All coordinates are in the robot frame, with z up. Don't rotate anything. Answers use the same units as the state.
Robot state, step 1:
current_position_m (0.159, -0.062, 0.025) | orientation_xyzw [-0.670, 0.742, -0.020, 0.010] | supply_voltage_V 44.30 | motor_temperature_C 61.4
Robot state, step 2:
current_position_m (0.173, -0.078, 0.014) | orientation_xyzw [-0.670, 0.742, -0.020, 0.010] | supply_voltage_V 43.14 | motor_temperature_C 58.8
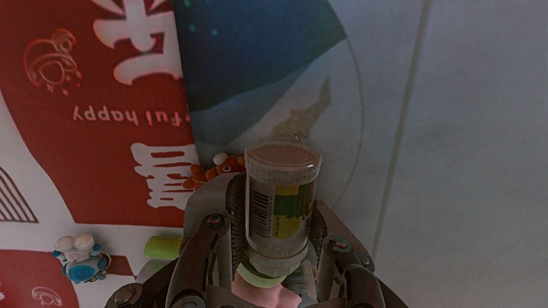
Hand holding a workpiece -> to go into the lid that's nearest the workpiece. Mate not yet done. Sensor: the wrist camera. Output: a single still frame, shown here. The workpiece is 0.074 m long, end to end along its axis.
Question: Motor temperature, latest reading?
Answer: 58.8 C

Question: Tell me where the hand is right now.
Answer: (0.173, -0.078, 0.014)
